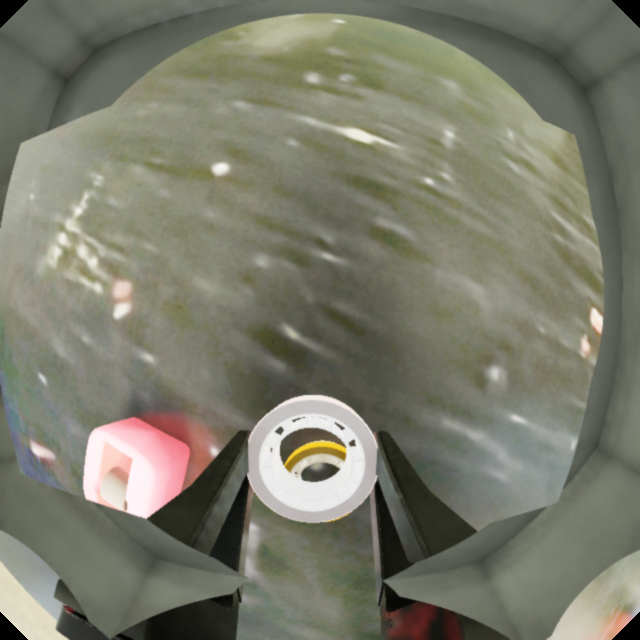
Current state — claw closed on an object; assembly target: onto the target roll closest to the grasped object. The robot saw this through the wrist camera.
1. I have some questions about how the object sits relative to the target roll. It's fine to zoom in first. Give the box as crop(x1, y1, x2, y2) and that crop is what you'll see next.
crop(190, 280, 500, 590)
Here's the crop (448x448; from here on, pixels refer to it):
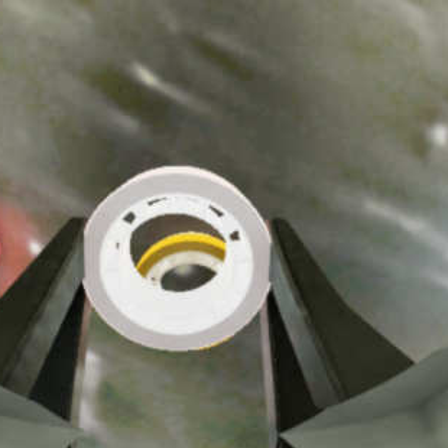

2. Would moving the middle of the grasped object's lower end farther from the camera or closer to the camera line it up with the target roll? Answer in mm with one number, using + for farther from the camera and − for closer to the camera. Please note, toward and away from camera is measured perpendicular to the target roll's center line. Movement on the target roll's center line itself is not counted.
26

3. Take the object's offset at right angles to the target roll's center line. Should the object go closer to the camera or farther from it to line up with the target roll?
Farther

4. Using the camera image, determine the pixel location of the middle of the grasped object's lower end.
(177, 247)

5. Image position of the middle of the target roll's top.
(190, 297)

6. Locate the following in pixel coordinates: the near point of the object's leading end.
(183, 165)

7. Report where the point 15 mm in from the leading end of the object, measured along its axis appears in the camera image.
(176, 264)

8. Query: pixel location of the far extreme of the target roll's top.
(186, 350)

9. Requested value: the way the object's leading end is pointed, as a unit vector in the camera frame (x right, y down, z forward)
[0.00, 0.18, 0.98]

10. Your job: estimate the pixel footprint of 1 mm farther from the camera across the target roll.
2.6

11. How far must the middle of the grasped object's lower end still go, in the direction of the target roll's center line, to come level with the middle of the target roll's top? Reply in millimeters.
33 mm

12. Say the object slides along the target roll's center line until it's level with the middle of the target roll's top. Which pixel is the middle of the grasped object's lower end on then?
(181, 225)

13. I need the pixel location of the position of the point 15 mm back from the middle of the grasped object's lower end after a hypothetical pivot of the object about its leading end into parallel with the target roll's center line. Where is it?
(175, 262)
